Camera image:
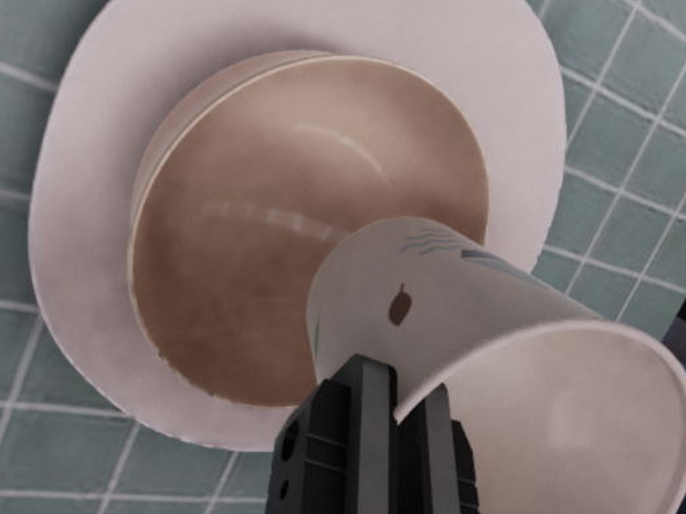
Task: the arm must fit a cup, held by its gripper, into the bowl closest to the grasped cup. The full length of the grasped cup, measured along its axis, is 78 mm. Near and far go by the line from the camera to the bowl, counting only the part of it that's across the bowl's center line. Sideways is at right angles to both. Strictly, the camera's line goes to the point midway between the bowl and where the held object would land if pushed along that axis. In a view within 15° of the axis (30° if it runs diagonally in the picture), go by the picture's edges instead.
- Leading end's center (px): (393, 298)
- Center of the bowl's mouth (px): (329, 246)
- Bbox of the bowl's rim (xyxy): [133, 59, 487, 406]
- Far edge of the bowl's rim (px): (420, 346)
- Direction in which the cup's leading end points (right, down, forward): [-0.29, -0.32, 0.90]
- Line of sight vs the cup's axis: 34.6°

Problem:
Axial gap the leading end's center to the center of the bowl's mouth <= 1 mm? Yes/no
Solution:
No
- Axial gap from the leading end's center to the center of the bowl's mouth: 23.1 mm
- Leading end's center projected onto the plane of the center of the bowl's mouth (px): (359, 261)
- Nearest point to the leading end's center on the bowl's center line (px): (361, 283)

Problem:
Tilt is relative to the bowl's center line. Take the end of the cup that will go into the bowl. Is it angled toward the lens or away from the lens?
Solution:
Away from the lens

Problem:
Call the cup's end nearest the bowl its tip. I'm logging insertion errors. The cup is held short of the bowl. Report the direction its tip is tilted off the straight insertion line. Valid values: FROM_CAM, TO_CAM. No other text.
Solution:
FROM_CAM

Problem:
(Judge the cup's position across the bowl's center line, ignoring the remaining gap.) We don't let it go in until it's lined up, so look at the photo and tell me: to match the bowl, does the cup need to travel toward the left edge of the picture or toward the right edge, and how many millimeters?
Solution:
Toward the left edge, 3.7 mm

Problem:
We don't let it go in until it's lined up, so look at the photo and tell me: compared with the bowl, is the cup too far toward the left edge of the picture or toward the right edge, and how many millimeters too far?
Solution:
Toward the right edge, 3.7 mm

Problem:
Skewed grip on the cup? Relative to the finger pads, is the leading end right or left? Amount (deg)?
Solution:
Left, 5.3°

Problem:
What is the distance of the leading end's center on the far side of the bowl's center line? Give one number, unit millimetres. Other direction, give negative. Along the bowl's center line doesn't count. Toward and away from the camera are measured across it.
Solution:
11.7

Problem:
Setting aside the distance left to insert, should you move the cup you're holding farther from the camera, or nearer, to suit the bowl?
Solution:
Nearer
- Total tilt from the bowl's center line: 8.5°
